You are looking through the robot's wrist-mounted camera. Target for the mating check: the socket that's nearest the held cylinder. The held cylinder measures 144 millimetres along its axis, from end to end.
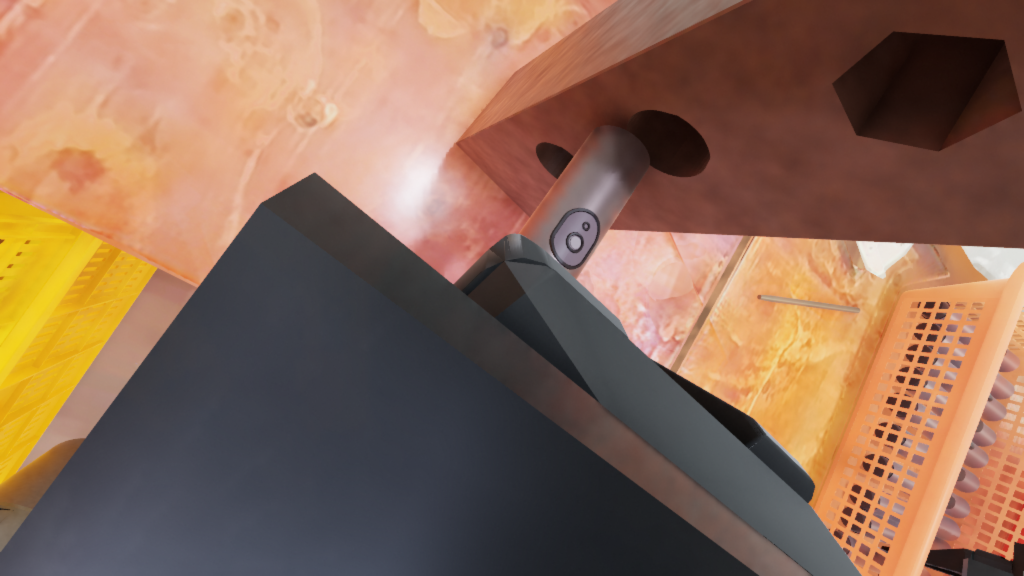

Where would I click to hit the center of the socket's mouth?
(666, 145)
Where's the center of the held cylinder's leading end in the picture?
(618, 152)
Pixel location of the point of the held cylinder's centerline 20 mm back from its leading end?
(588, 196)
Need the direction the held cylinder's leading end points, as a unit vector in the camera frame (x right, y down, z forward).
[0.55, -0.79, 0.26]
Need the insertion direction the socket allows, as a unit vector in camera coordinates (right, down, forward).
[0.60, -0.79, 0.15]
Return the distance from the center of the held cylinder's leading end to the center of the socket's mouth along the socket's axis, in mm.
4.8
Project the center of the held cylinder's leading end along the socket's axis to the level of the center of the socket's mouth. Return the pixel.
(626, 141)
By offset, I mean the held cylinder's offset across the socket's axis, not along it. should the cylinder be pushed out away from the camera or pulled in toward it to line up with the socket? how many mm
pulled in toward the camera, 11.0 mm
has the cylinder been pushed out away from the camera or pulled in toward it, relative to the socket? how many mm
pushed out away from the camera, 11.0 mm
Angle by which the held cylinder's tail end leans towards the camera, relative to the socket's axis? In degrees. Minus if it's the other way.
6
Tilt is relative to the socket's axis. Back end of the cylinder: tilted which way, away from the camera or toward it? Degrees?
Toward the camera, 6°
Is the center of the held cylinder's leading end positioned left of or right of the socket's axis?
Left
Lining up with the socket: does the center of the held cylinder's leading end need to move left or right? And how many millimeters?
10.9 mm right
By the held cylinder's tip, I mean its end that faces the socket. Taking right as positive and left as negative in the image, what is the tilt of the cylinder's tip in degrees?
-3°
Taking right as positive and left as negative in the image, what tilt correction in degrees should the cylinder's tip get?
3°
